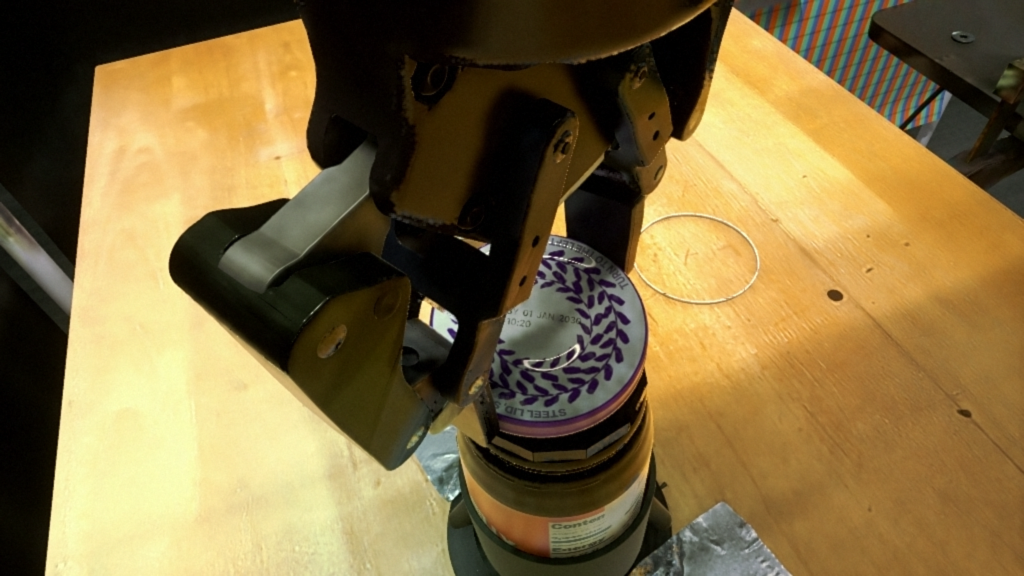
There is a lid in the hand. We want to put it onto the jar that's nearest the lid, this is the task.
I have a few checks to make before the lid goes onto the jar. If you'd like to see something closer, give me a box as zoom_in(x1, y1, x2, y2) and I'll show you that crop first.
zoom_in(420, 200, 760, 540)
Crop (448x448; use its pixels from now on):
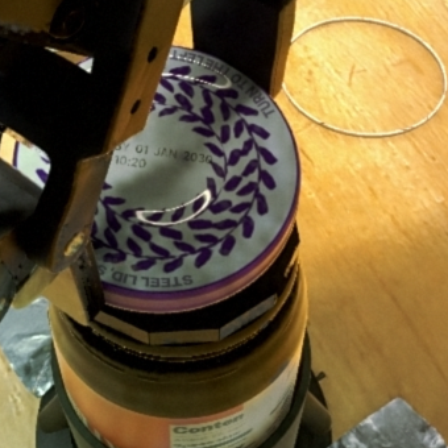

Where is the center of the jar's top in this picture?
(174, 220)

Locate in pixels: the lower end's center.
(155, 174)

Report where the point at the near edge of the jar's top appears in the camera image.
(179, 334)

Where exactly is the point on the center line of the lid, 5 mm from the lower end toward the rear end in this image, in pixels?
(156, 164)

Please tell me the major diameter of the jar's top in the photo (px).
246 px

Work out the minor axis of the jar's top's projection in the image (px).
205 px

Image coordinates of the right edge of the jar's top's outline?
(298, 216)

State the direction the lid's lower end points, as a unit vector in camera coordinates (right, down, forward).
[-0.01, 0.53, 0.85]

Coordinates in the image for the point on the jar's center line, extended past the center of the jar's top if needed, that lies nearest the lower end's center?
(173, 182)

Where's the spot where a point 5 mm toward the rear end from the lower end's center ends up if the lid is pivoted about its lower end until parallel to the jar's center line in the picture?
(154, 161)

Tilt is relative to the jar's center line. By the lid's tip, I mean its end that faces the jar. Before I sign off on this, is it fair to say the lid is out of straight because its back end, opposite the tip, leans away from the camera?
No

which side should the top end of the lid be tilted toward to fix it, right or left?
left

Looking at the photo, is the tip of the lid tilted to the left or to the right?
To the left.

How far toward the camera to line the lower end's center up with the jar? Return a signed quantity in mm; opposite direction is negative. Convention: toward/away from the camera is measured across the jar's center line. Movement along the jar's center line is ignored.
3

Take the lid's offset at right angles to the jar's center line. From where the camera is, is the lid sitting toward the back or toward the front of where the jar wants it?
back
